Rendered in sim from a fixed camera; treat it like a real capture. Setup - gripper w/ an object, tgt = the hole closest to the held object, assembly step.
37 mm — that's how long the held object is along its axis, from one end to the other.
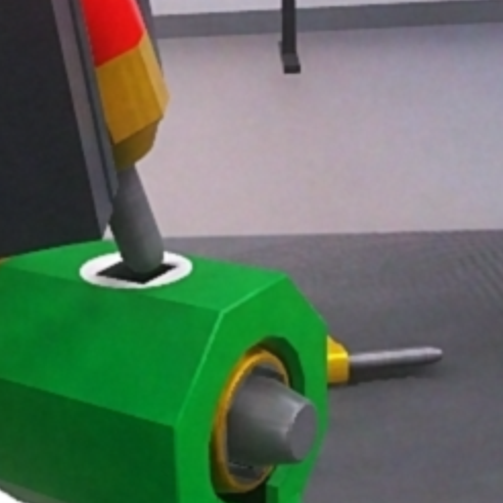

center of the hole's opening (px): (135, 268)
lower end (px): (148, 266)
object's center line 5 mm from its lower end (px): (133, 227)
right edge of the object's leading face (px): (168, 260)
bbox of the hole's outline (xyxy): [95, 256, 176, 282]
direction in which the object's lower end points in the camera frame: [0.36, 0.88, 0.32]
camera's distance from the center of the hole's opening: 14.6 cm
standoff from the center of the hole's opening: 1.6 mm
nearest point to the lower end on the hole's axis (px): (135, 255)
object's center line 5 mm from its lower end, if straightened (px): (146, 224)
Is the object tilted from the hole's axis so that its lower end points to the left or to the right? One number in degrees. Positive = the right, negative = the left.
17
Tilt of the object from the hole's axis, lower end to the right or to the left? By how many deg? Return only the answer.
right, 17°
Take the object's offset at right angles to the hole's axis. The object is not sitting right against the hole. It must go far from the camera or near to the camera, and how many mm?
Far from the camera, by 4.1 mm.
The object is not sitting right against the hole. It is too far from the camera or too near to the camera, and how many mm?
Too near to the camera, by 4.1 mm.
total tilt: 17°
